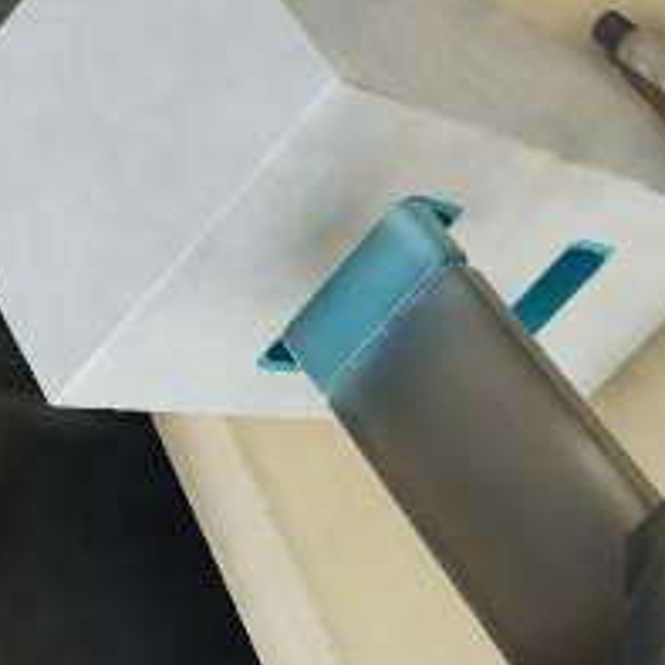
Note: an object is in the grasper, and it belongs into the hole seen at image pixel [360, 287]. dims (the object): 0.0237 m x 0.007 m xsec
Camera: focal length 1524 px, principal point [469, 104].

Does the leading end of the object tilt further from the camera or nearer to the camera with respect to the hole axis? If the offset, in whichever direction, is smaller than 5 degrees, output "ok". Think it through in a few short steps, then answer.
If it were straight, the object would be seen about 61° from end-on
It's seen about 62° from end-on
Its rear end leans 62 - 61 = 1° further from the camera, so its leading end points nearer to the camera
Answer: ok
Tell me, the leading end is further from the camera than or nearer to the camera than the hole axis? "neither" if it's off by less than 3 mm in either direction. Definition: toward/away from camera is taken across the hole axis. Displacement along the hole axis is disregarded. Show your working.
Leading end at [350, 267], hole at [360, 287]
Gap along the axis ≈ 6.1 mm
Pushed straight in, it lands at [325, 231]
Its miss has a component of 65.5 px nearer to the camera
Scale that way ≈ 3.82 px/mm
Offset = 65.5 / 3.82 = 17.1 mm
Answer: Nearer
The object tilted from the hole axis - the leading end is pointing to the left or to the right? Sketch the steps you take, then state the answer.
Leading end at [350, 267]
50 mm back along its center line: [603, 604]
If it were straight, that would be at [590, 613]
The difference has a component of 15.9 px to the right
At about 9.67 px/mm, that's 15.9 / 9.67 = 1.6 mm
Its rear end leans asin(1.6 / 50) = 2° that way, so its leading end points to the left
Answer: Left
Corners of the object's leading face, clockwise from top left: [396, 192], [428, 201], [307, 338], [272, 334]
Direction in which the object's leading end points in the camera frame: [-0.57, -0.65, 0.50]
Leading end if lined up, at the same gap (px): [383, 321]
